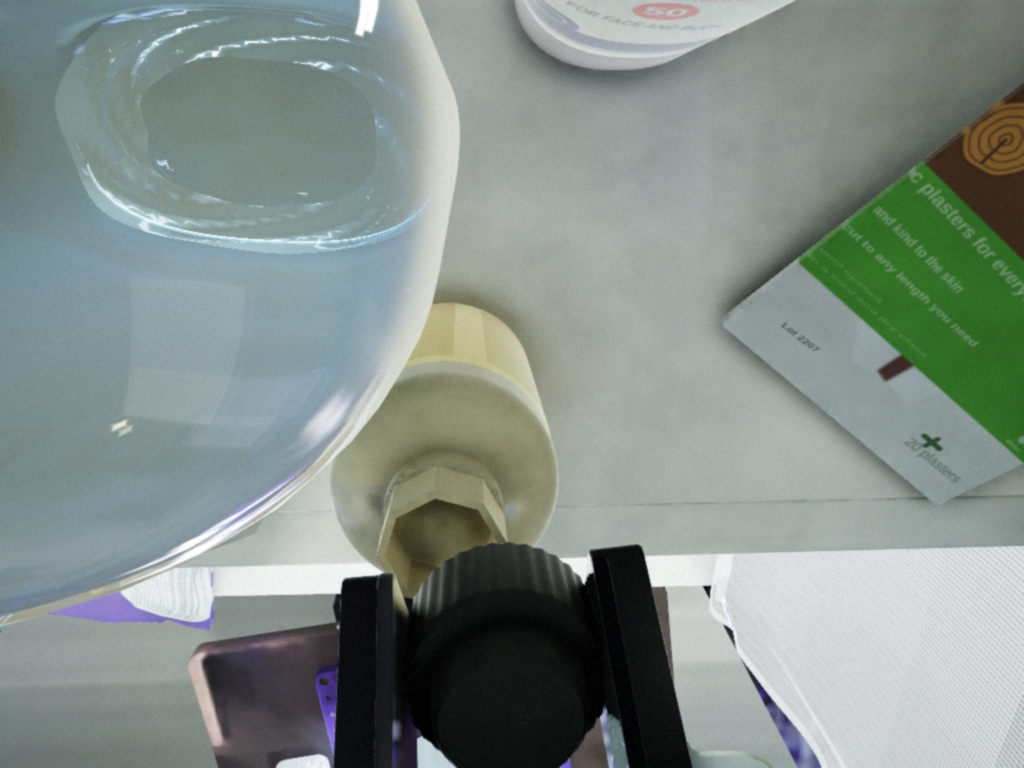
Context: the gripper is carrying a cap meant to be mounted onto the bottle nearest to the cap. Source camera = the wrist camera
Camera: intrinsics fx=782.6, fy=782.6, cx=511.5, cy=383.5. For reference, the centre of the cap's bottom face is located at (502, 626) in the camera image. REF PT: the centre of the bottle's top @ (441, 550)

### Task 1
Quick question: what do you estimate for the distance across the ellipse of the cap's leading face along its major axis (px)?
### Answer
189 px
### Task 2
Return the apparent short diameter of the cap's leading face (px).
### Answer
166 px
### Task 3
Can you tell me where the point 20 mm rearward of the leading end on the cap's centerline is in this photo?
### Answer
(510, 720)
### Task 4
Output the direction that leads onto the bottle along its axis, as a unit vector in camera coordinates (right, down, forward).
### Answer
[-0.06, -0.29, 0.95]
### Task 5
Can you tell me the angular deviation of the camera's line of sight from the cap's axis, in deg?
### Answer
32.7°
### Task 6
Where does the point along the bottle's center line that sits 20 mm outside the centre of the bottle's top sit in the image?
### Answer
(437, 619)
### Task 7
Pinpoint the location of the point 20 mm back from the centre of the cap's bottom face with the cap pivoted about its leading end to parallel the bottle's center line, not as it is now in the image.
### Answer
(510, 724)
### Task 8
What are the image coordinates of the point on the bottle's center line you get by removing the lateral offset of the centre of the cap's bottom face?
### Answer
(437, 623)
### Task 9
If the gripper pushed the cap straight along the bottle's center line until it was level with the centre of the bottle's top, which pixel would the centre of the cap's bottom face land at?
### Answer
(496, 553)
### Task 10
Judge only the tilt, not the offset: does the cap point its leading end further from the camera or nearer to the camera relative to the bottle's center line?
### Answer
further
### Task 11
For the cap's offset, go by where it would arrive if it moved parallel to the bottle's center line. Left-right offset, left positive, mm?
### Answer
-9.3 mm
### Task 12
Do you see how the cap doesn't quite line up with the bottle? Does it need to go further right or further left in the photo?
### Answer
It needs to go further left.
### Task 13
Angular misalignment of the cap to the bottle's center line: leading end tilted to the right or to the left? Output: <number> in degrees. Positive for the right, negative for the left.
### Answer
-0.1
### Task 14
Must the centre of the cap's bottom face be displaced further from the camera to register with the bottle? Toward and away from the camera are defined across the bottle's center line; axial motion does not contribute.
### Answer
no
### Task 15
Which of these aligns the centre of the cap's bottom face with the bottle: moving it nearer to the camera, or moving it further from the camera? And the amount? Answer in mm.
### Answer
nearer, 0.8 mm
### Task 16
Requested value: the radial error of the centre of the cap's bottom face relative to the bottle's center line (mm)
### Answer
9.4 mm
